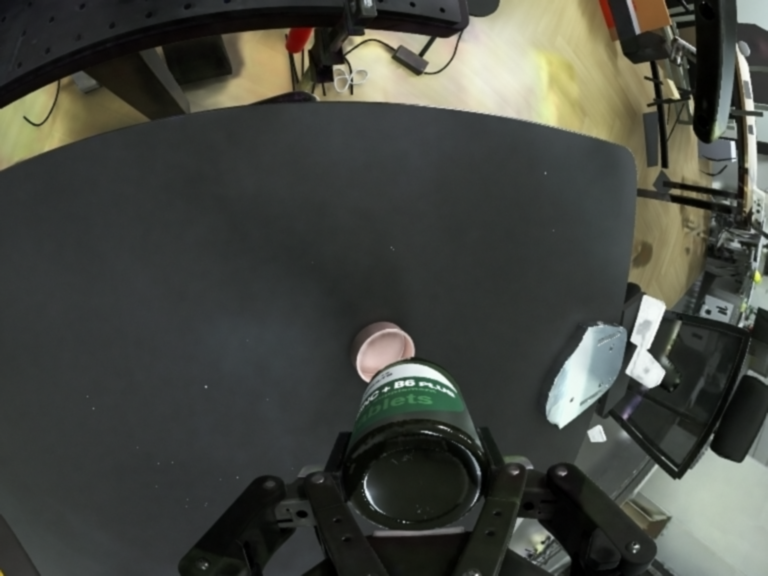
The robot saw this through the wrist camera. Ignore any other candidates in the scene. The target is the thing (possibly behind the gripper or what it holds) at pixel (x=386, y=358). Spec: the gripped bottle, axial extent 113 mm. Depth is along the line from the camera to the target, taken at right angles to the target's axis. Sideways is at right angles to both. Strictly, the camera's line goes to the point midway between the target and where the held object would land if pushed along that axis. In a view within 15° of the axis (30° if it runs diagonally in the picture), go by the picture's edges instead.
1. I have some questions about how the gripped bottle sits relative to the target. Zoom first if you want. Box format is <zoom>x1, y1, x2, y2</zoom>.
<zoom>320, 220, 660, 560</zoom>
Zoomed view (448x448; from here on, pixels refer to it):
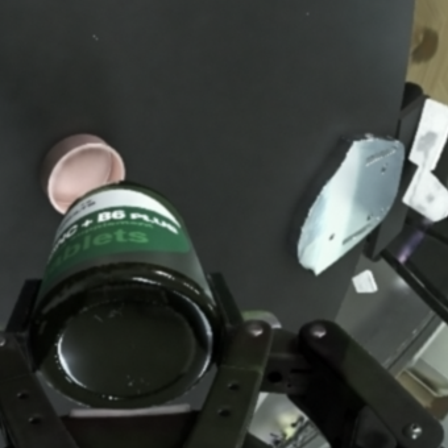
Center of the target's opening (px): (87,182)
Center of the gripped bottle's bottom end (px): (120,220)
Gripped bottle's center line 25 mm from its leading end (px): (121,239)
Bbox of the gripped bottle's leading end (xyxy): [77, 180, 163, 258]
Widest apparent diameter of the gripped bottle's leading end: 87 px
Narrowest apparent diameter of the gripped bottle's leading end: 78 px
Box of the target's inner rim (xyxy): [52, 147, 121, 214]
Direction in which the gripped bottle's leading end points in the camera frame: [0.06, -0.10, 0.99]
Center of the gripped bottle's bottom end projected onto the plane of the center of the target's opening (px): (87,182)

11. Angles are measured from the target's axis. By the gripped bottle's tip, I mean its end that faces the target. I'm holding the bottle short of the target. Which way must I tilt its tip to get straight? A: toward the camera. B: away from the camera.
A

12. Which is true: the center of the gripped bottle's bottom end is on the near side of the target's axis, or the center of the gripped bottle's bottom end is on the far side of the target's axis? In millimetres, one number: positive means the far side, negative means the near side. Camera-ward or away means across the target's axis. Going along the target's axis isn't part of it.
-0.4
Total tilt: 28.7°
